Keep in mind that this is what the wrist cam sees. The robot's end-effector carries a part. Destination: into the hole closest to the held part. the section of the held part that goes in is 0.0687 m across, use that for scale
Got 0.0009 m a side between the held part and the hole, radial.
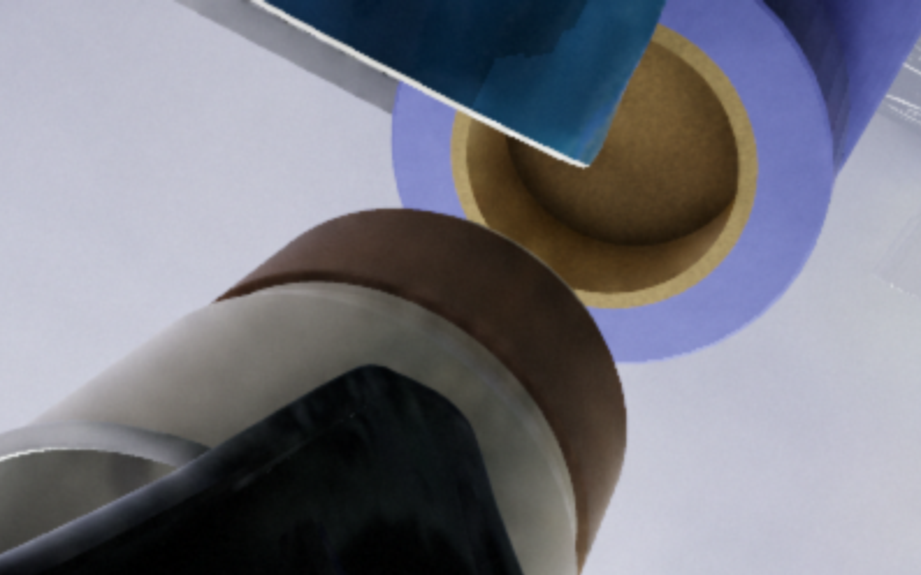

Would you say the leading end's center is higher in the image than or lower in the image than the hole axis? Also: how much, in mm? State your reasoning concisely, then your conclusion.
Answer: Leading end at [434, 387], hole at [597, 167]
Gap along the axis ≈ 132.5 mm
Pushed straight in, it lands at [618, 135]
Its miss has a component of 35.0 px up in the image
Scale that way ≈ 3.77 px/mm
Offset = 35.0 / 3.77 = 9.3 mm
Final answer: Higher, 9.3 mm
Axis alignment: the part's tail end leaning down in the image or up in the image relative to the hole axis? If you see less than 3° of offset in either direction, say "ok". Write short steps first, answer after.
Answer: Leading end at [434, 387]
10 mm back along its center line: [412, 416]
If it were straight, that would be at [412, 417]
The difference has a component of 1.5 px up in the image
At about 5.25 px/mm, that's 1.5 / 5.25 = 0.3 mm
Its tail end leans asin(0.3 / 10) = 2° that way, so its leading end points down in the image
Final answer: ok
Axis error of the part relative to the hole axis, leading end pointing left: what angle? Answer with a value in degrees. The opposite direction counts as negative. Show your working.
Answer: Leading end at [434, 387]
10 mm back along its center line: [412, 416]
If it were straight, that would be at [412, 417]
The difference has a component of 0.2 px right
At about 5.93 px/mm, that's 0.2 / 5.93 = 0.0 mm
Its tail end leans asin(0.0 / 10) = 0° that way
Final answer: 0
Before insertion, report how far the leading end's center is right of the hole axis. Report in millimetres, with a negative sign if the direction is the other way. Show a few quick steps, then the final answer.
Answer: Leading end at [434, 387], hole at [597, 167]
Gap along the axis ≈ 132.5 mm
Pushed straight in, it lands at [618, 135]
Its miss has a component of 18.6 px right
Scale that way ≈ 3.92 px/mm
Offset = 18.6 / 3.92 = 4.7 mm
Final answer: 4.7
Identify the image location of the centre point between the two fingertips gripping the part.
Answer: [305, 411]
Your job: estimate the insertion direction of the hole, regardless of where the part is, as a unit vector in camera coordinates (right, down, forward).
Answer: [0.38, -0.47, 0.80]
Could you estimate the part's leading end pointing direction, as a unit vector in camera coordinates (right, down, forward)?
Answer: [0.38, -0.44, 0.81]
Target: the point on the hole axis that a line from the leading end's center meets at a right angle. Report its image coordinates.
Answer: [407, 428]
